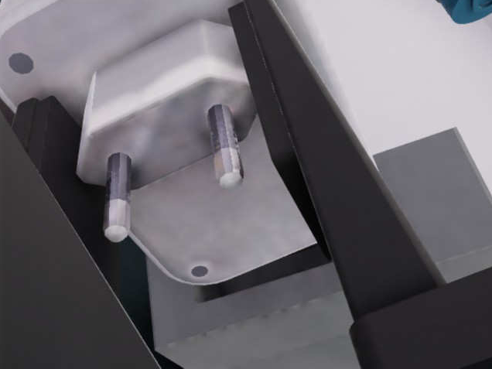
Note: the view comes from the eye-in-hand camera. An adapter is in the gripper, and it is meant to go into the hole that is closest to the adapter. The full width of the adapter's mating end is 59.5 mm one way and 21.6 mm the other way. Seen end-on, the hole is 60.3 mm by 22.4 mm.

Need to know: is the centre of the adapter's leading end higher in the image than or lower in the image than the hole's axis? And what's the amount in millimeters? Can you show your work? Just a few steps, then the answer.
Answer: Leading end at (280, 230), hole at (274, 247)
Gap along the axis ≈ 33.2 mm
Pushed straight in, it lands at (307, 275)
Its miss has a component of 32.2 px toward the bottom of the picture
Scale that way ≈ 2.85 px/mm
Offset = 32.2 / 2.85 = 11.3 mm
Answer: 11.3 mm lower

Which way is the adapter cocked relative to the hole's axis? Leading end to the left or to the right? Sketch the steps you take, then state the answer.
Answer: Leading end at (280, 230)
50 mm back along its center line: (191, 91)
If it were straight, that would be at (215, 121)
The difference has a component of 29.9 px to the left
At about 4.57 px/mm, that's 29.9 / 4.57 = 6.5 mm
Its tail end leans asin(6.5 / 50) = 7° that way, so its leading end points to the right
Answer: right

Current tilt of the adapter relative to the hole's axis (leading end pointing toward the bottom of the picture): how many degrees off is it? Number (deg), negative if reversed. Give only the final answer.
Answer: 12

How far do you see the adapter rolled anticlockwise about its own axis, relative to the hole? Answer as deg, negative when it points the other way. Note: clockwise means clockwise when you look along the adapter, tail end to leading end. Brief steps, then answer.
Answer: Across its leading end, its midline runs from (206, 261) to (358, 196)
Matched to the hole, that would run from (205, 258) to (359, 199)
So it's rolled about 2° anticlockwise
Answer: 2

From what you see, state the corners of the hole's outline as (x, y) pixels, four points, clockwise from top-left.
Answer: (186, 246), (352, 191), (372, 249), (195, 305)

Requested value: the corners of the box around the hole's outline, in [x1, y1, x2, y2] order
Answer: [186, 191, 372, 305]

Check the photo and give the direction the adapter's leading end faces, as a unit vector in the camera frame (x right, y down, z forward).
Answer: [0.42, 0.65, 0.64]
